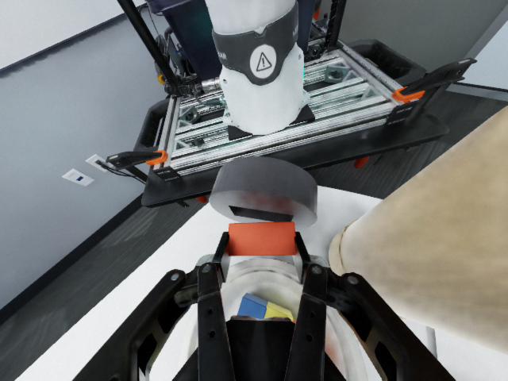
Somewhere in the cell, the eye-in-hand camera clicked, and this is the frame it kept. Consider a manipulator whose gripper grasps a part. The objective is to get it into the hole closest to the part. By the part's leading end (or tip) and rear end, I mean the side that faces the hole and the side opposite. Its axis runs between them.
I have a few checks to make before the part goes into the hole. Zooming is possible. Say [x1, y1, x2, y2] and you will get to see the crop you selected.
[200, 170, 320, 290]
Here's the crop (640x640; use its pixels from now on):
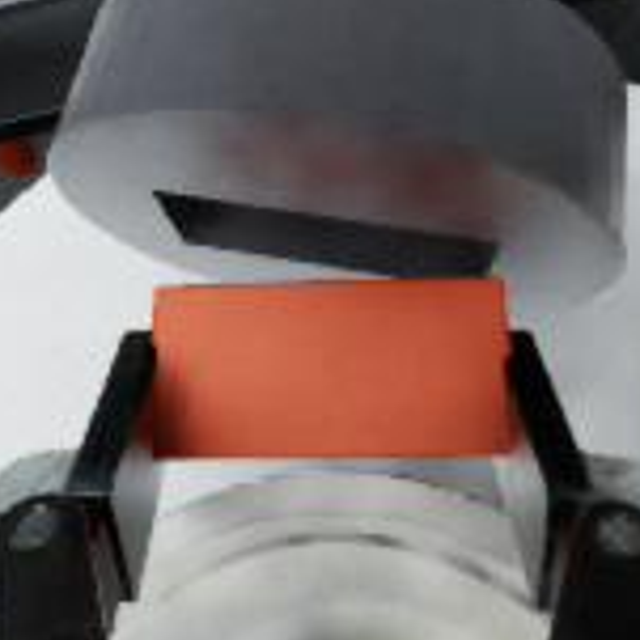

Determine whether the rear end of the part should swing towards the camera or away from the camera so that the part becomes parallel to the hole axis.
Towards

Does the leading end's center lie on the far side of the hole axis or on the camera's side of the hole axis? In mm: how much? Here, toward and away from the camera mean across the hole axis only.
Unclear from this view: somewhere between 11.0 mm to the camera's side and 0.0 mm. I'd look again from closer, or from another side.

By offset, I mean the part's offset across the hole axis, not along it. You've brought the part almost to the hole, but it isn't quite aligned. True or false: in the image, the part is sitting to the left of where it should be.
False

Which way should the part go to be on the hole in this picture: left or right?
left

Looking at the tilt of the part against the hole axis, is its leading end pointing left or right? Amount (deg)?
Left, 12.0 deg

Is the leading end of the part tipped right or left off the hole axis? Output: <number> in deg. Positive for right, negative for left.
-12.0

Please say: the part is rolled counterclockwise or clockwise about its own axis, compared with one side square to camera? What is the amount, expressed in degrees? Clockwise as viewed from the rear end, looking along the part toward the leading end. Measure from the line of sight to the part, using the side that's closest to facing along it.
Counterclockwise, 1.5 deg

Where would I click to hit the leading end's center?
[328, 288]

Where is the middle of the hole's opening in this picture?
[323, 243]

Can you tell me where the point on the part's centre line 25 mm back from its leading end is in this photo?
[332, 435]

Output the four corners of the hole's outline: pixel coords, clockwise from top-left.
[150, 189], [501, 243], [479, 291], [183, 243]

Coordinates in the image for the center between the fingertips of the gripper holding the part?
[326, 353]

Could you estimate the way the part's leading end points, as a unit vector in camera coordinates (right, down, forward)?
[-0.02, -0.94, 0.33]

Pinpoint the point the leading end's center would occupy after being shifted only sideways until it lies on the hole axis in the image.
[315, 289]

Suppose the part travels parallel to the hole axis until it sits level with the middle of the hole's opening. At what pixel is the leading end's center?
[336, 242]

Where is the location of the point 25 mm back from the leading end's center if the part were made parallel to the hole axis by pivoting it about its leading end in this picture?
[303, 432]
